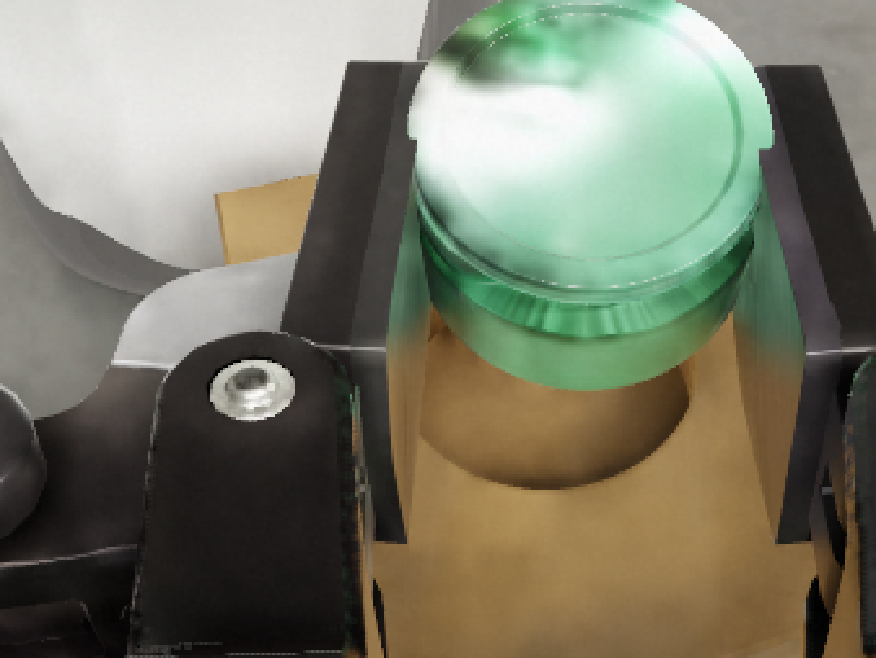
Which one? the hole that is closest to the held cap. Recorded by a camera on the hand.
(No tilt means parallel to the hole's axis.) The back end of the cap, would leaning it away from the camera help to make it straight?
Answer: Yes
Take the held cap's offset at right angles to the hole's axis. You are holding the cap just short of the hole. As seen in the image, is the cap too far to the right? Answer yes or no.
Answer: Yes
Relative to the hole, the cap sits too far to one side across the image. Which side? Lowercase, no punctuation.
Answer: right
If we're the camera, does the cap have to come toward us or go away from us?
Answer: away from us
